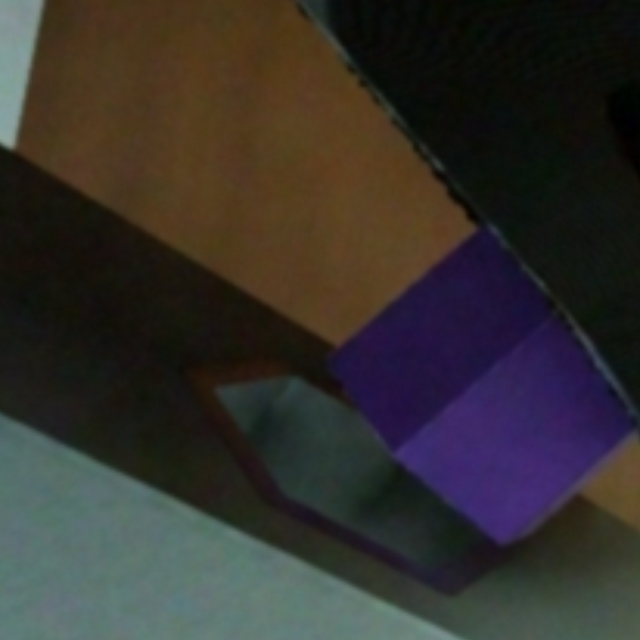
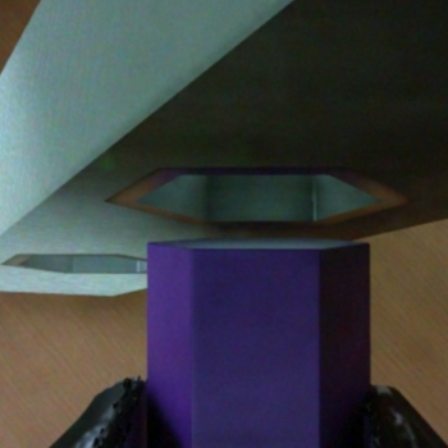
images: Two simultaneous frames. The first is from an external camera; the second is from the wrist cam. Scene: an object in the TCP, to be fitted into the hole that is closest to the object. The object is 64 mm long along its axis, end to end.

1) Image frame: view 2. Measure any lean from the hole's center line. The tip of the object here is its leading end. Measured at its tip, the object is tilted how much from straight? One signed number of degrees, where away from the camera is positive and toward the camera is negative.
-12°
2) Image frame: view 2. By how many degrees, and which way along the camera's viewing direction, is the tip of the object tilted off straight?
12° toward the camera
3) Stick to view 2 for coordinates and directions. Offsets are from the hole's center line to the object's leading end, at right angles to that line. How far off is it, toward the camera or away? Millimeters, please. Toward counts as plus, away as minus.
-6.3 mm
